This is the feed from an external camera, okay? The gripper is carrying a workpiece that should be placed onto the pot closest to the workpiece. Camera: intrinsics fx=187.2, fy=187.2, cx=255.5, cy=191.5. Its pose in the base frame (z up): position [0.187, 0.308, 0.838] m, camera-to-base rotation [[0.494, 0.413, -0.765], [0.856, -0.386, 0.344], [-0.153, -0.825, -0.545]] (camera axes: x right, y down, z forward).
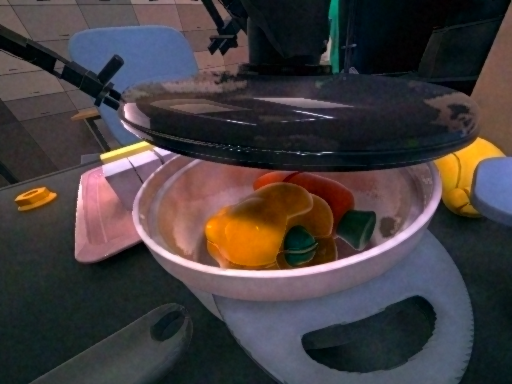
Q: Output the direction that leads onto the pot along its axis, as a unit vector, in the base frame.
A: [0.00, 0.00, -1.00]
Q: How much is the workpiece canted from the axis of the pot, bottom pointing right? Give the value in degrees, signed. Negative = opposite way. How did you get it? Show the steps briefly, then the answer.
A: Bottom at (282, 107)
10 mm back along its center line: (285, 79)
If it were straight, that would be at (280, 79)
The difference has a component of 4.5 px right
At about 2.67 px/mm, that's 4.5 / 2.67 = 1.7 mm
Its rear end leans asin(1.7 / 10) = 10° that way, so its bottom points left
=> -10
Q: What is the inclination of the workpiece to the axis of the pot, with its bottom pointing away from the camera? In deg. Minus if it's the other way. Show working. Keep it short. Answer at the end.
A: If it were straight, the workpiece would be seen about 80° from end-on
It's seen about 80° from end-on
Its rear end leans 80 - 80 = 0°
=> 0
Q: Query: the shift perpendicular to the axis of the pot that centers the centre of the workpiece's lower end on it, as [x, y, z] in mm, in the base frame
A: [-0.6, -8.7, 0.0]
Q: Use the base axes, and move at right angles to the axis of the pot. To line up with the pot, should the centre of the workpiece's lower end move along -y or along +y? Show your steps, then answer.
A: Move right ≈ -7.6 mm, along [0.55, 0.83, 0.00]
Move farther from the camera ≈ -4.2 mm, along [-0.83, 0.55, 0.00]
y: -7.6 × 0.83 + -4.2 × 0.55 = -8.6 mm
=> -y
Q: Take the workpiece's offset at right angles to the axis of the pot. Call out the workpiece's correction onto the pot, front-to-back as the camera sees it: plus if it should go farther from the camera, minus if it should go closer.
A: -4.2 mm
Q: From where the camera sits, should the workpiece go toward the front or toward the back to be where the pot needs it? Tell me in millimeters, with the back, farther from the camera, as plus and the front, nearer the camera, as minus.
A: -4.2 mm
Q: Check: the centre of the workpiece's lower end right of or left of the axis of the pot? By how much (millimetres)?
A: right, 7.6 mm
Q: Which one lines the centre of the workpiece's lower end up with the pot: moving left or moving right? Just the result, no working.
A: left
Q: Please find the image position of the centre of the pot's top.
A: (269, 158)
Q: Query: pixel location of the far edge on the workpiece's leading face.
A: (277, 90)
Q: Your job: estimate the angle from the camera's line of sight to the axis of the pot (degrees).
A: 66 deg
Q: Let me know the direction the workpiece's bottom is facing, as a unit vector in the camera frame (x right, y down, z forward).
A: [-0.01, 0.82, 0.57]
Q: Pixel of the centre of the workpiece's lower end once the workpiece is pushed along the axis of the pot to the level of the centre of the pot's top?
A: (285, 152)
